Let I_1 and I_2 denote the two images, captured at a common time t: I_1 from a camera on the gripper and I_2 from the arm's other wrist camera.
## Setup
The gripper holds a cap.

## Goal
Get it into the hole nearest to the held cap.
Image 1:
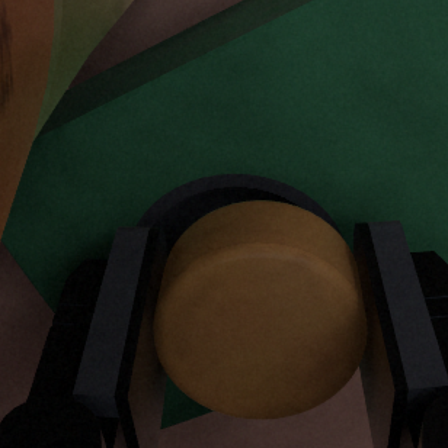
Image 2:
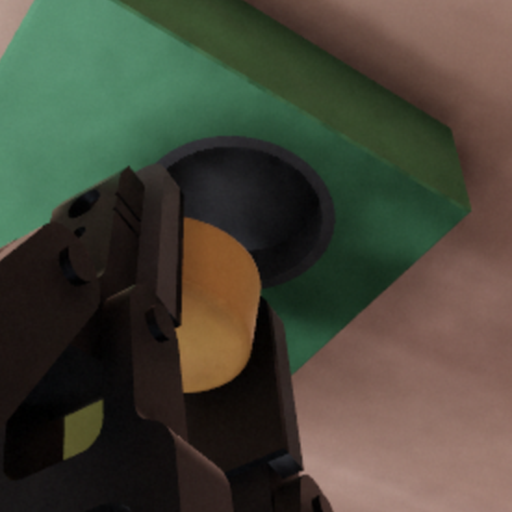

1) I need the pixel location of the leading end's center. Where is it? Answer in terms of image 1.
[261, 285]
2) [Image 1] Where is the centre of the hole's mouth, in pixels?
[237, 273]
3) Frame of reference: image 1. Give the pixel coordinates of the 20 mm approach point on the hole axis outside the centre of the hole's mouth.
[235, 339]
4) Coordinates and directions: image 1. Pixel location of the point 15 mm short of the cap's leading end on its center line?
[261, 336]
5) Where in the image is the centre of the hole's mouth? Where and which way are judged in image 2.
[234, 217]
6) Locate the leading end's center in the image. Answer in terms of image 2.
[180, 272]
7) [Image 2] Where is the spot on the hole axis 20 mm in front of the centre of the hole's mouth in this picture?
[227, 288]
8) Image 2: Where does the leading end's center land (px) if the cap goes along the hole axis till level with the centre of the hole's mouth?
[190, 216]
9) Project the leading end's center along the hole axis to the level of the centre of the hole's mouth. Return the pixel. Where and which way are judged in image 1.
[260, 235]
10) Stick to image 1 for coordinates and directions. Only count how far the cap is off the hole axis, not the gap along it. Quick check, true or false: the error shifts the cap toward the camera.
True
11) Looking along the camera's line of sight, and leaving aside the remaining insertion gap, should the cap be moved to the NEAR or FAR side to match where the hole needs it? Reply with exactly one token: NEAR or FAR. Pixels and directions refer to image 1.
FAR
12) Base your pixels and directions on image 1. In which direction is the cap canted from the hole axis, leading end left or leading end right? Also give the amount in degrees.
right, 1 degree
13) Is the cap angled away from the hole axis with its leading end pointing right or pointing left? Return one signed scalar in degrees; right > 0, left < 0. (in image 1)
1
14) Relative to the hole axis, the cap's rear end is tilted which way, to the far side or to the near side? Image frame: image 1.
near side
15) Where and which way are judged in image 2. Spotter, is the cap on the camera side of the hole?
No
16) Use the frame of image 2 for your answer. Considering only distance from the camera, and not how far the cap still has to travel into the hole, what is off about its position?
It is too far from the camera
